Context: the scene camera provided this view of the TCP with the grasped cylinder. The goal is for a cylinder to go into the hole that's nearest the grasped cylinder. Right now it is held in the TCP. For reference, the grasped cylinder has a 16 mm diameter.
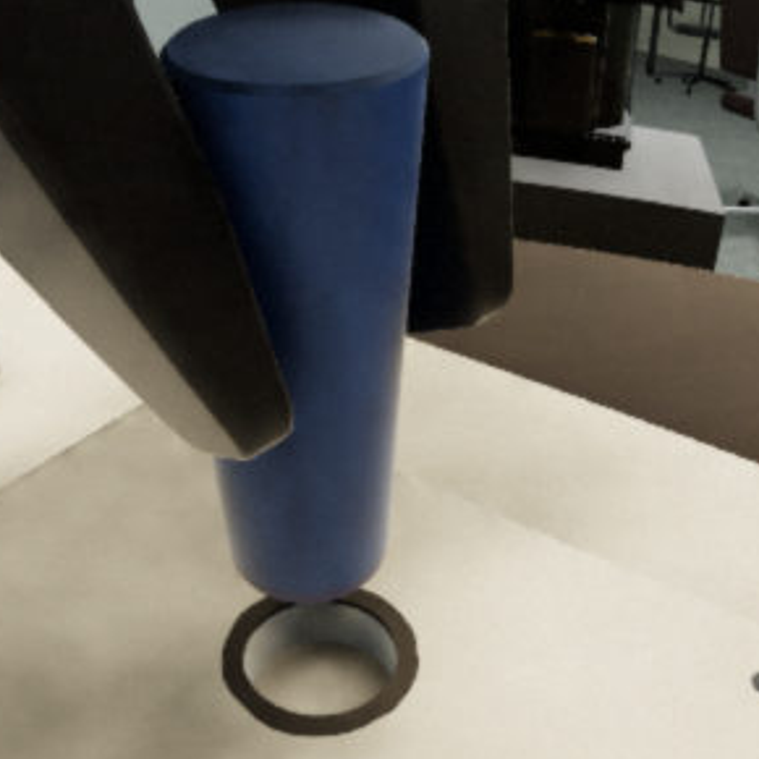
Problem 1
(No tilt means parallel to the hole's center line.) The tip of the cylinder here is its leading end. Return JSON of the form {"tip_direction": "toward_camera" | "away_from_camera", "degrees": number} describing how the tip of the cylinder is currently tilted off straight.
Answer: {"tip_direction": "away_from_camera", "degrees": 12}

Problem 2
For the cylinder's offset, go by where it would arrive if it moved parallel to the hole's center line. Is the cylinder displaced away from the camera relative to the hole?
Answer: Yes

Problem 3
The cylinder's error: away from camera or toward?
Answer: Away from the camera.

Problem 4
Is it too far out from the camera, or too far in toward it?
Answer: Too far out from the camera, 2 mm.
